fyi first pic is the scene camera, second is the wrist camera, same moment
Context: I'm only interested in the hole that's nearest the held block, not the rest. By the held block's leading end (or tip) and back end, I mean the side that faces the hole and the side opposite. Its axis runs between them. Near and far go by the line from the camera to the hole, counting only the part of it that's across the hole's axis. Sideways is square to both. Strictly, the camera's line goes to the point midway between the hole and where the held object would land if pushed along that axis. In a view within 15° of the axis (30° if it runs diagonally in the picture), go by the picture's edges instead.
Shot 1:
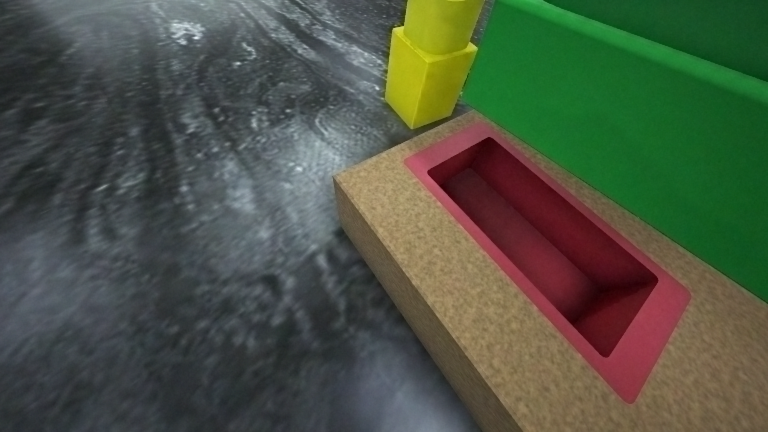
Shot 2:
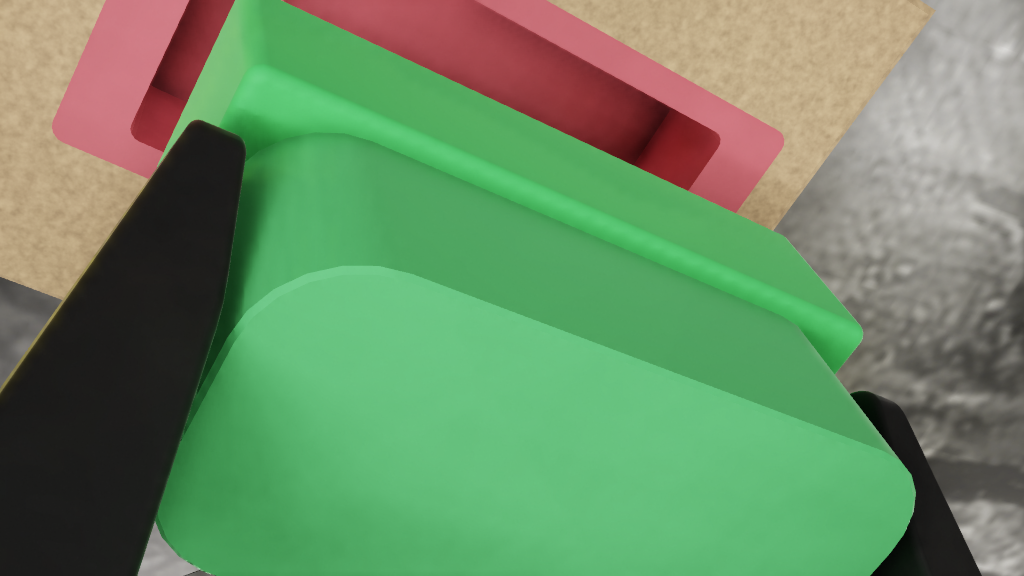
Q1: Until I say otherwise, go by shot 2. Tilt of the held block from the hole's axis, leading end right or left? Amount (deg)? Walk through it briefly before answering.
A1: Leading end at x=472, y=256
30 mm back along its center line: x=546, y=445
If it were straight, that would be at x=521, y=435
The difference has a component of 21.3 px right
At about 12.44 px/mm, that's 21.3 / 12.44 = 1.7 mm
Its back end leans asin(1.7 / 30) = 3° that way, so its leading end points left
Final answer: left, 3°
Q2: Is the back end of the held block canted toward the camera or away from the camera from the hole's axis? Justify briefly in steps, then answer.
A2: If it were straight, the held block would be seen about 30° from end-on
It's seen about 33° from end-on
Its back end leans 33 - 30 = 3° away from the camera, so its leading end points toward the camera
Final answer: away
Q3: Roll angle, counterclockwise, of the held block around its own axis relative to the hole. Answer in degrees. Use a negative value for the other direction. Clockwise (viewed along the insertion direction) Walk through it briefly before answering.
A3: Across its leading end, its midline runs from x=400, y=373 to x=552, y=126
Matched to the hole, that would run from x=398, y=373 to x=553, y=127
So it's rolled about 1° counterclockwise
Final answer: 1
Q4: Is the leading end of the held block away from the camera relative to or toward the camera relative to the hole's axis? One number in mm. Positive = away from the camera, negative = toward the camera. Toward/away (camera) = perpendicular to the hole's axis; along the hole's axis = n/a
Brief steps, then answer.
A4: Shot 2: leading end at x=472, y=256, hole at x=439, y=136
Shot 1: leading end at x=626, y=152, hole at x=534, y=221
Let g be the gap along the axis, d the offset away from shot 2's camera, and s the offset to the right in shot 2
s ≈ 0.1 mm
In shot 2 it looks 12.5 mm out along the axis: 0.4 g + 0.92 d = 12.5
In shot 1 it looks 21.0 mm out along the axis: 0.73 g + 0.46 d - 0.51 s = 21.0
Solving: g = 27.9 mm, d = 1.4 mm
Final answer: 1.4
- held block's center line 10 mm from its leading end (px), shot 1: x=684, y=105
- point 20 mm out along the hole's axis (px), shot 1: x=593, y=181
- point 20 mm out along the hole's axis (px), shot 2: x=459, y=209
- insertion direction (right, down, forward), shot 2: [-0.16, -0.50, 0.85]
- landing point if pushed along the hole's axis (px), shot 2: x=442, y=147
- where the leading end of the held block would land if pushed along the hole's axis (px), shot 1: x=533, y=217
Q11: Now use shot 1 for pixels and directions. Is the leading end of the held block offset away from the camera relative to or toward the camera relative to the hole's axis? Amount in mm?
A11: away, 1.0 mm
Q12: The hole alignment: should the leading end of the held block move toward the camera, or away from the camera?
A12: toward
